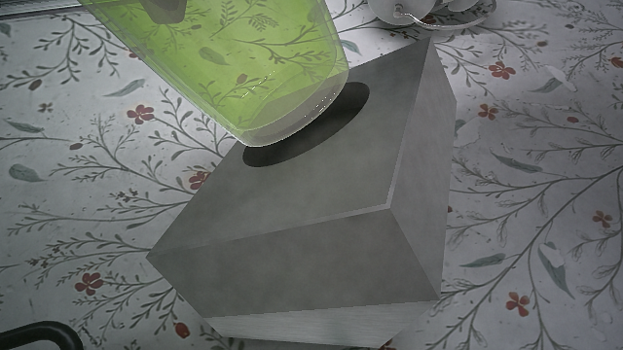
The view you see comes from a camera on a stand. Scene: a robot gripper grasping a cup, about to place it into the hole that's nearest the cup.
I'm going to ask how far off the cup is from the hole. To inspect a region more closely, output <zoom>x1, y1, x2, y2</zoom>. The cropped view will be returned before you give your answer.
<zoom>220, 0, 480, 260</zoom>
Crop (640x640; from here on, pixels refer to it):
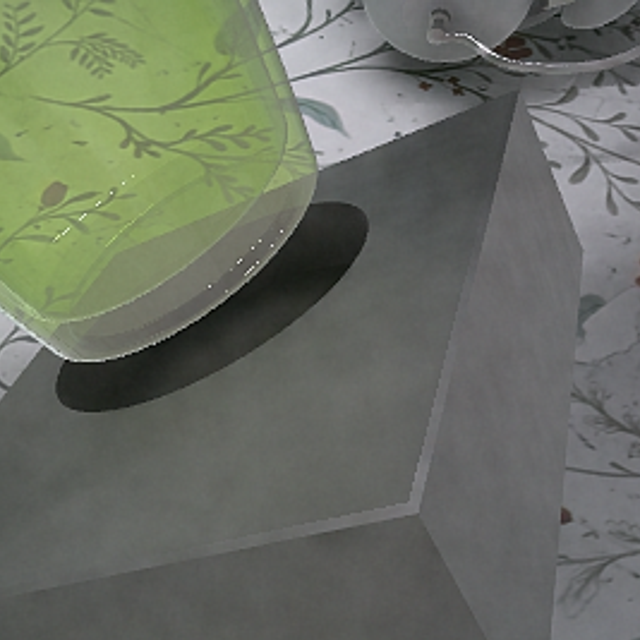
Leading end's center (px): (181, 252)
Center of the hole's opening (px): (206, 300)
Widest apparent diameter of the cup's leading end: 322 px
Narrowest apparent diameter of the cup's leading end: 121 px
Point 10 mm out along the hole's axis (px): (180, 257)
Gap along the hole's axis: 10.7 mm
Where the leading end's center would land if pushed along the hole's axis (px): (208, 298)
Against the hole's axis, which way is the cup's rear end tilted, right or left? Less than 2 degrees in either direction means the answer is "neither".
Left
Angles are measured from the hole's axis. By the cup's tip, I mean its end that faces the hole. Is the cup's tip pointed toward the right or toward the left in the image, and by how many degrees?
Toward the right, 5.4°
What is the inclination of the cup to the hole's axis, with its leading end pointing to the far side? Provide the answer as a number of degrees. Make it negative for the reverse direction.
5.8
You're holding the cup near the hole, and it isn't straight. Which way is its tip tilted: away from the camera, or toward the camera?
away
